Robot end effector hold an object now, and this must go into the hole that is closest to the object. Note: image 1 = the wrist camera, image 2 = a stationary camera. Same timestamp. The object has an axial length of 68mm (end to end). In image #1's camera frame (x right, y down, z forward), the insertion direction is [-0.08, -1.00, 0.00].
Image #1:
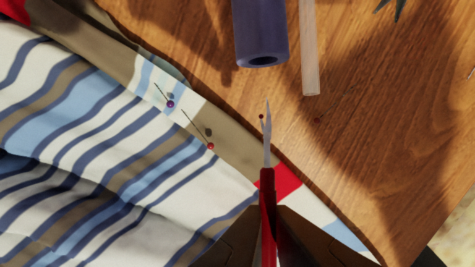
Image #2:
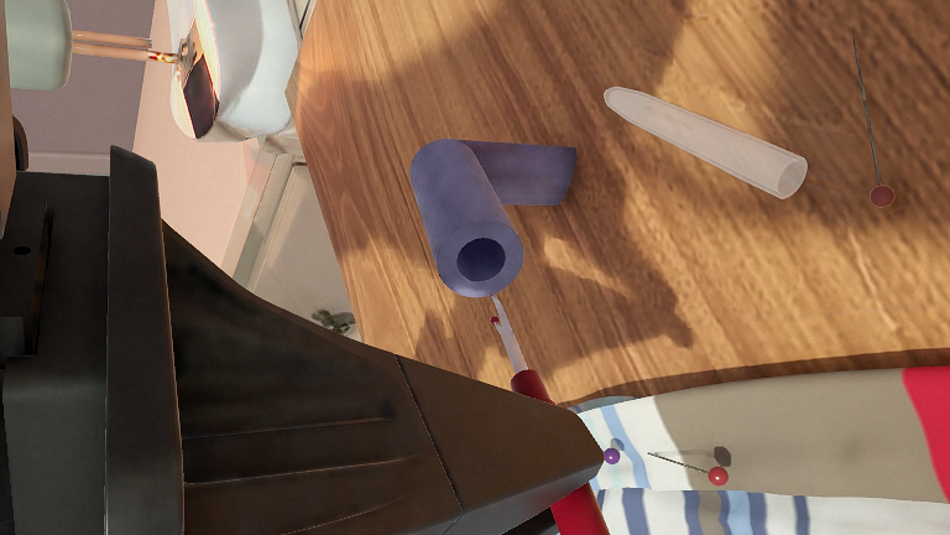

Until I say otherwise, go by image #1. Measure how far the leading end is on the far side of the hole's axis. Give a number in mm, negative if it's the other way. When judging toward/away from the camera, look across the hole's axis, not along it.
-0.9
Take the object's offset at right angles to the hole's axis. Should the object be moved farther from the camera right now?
Yes
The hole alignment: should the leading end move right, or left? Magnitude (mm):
Left, 0.5 mm
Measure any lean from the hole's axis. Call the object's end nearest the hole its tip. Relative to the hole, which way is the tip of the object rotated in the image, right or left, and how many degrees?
Right, 4 degrees
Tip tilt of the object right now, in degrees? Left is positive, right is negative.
-4°
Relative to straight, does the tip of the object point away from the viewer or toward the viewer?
toward
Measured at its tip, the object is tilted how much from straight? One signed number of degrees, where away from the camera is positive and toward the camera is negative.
-2°
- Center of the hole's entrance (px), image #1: (262, 61)
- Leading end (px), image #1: (266, 97)
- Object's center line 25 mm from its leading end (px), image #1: (267, 160)
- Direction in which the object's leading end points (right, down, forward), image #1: [-0.01, -1.00, -0.03]
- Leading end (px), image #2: (490, 290)
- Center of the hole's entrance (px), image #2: (481, 260)
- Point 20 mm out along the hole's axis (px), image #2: (500, 306)
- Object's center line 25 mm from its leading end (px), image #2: (521, 367)
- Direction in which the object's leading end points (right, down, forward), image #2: [-0.21, -0.56, 0.80]
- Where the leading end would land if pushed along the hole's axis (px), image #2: (477, 258)
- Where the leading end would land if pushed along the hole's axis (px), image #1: (263, 60)
